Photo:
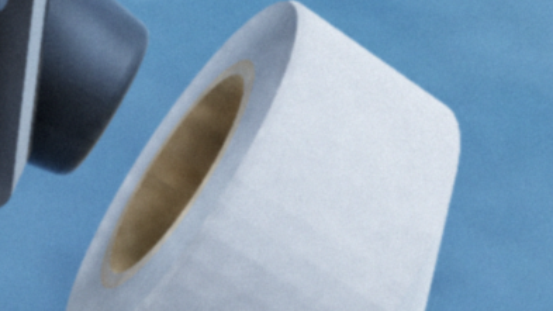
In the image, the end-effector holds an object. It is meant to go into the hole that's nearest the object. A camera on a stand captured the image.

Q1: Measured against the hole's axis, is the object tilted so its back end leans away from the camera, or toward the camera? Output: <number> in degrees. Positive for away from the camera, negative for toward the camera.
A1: +3

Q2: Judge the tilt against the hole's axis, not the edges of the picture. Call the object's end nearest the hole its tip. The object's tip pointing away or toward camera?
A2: toward

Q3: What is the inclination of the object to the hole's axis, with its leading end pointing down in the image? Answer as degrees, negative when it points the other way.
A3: -3

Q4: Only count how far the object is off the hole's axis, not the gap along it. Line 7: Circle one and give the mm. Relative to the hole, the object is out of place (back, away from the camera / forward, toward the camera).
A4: Back, away from the camera, 2.6 mm

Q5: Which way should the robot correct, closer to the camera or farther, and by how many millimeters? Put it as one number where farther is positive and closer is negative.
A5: -2.6 mm

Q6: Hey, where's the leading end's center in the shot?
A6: (110, 105)

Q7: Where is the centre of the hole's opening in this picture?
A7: (175, 172)

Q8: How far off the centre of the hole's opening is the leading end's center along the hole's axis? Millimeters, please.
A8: 10.6 mm

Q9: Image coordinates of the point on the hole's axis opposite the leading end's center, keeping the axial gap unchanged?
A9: (101, 125)

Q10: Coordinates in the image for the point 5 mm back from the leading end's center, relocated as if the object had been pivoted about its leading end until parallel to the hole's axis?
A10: (74, 82)

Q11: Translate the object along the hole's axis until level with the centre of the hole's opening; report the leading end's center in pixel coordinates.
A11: (183, 152)
